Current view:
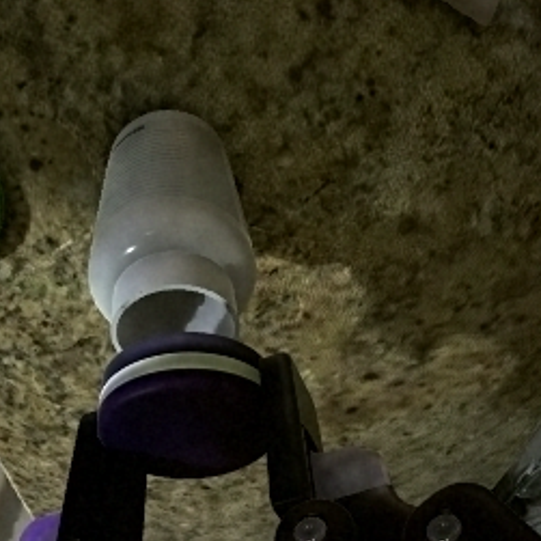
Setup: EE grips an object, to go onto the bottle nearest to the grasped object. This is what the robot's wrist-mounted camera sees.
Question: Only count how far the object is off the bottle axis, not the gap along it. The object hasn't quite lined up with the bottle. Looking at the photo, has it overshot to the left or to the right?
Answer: It has overshot to the right.
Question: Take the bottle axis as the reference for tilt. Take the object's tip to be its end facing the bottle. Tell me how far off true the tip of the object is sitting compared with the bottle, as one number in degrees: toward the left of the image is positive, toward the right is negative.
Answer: -2°
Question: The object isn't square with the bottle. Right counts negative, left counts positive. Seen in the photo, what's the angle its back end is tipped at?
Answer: 2°
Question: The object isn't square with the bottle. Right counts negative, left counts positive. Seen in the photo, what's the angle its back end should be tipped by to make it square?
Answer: -2°
